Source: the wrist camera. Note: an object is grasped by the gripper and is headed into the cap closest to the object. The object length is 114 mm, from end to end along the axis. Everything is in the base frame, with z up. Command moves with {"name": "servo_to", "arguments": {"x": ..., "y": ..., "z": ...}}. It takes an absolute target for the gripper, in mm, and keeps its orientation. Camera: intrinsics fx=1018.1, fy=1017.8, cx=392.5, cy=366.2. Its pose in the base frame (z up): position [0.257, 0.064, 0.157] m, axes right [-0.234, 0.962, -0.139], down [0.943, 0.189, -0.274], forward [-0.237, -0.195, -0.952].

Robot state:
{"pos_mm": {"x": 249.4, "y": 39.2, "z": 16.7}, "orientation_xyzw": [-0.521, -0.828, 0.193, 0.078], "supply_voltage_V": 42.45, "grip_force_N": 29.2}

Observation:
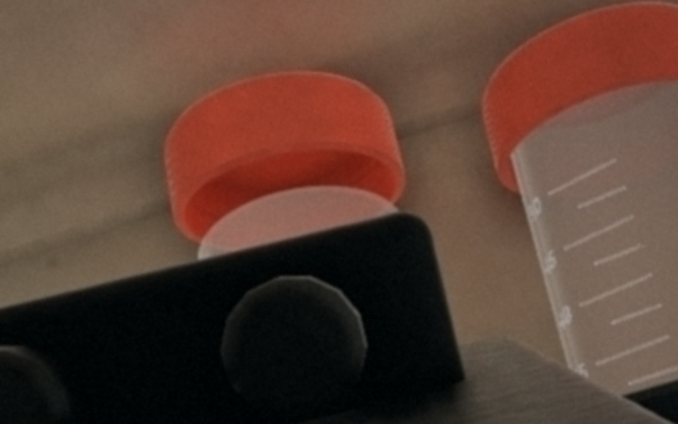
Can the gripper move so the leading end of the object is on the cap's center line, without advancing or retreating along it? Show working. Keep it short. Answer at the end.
Now at {"x": 249.4, "y": 39.2, "z": 16.7}
Move by {"x": 0.3, "y": -0.9, "z": -3.7}
x: 249.4 + 0.3 = 249.7
y: 39.2 - 0.9 = 38.3
z: 16.7 - 3.7 = 13.0
Final answer: {"name": "servo_to", "arguments": {"x": 249.7, "y": 38.3, "z": 13.0}}

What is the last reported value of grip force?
29.2 N
